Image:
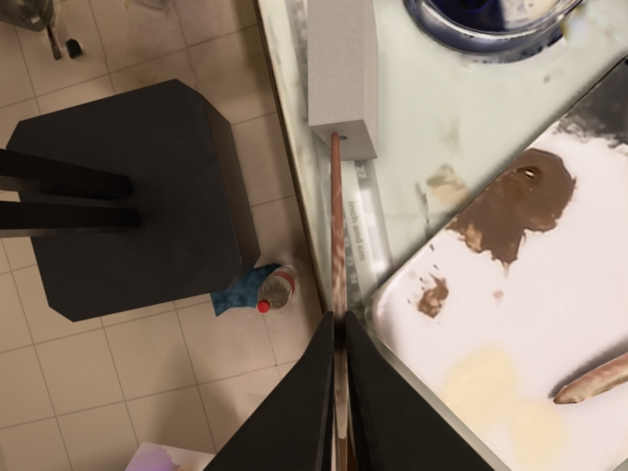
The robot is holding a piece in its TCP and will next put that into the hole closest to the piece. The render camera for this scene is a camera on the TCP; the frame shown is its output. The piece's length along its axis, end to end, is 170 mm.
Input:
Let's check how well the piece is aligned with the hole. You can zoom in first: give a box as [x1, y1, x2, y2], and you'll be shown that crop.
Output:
[270, 100, 400, 230]
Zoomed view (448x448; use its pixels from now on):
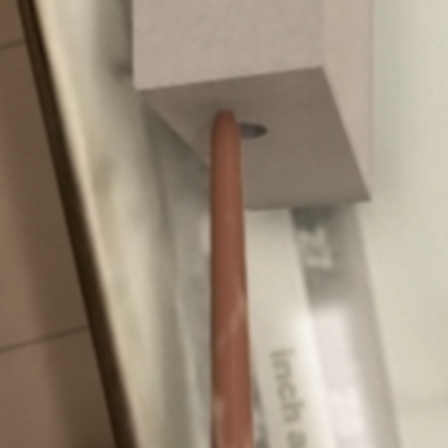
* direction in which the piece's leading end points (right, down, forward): [-0.04, -0.98, -0.19]
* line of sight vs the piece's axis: 80 degrees
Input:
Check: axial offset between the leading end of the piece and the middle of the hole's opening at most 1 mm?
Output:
yes
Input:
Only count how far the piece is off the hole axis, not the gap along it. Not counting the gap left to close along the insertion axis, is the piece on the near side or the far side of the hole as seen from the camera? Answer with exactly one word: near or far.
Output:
near
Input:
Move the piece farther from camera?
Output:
Yes
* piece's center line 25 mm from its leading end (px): (230, 355)
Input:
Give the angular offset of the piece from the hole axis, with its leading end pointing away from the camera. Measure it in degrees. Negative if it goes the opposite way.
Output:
-8
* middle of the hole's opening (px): (240, 131)
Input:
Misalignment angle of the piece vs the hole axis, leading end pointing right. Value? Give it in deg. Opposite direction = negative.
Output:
-1
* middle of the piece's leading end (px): (224, 112)
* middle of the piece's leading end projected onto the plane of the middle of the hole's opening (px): (224, 109)
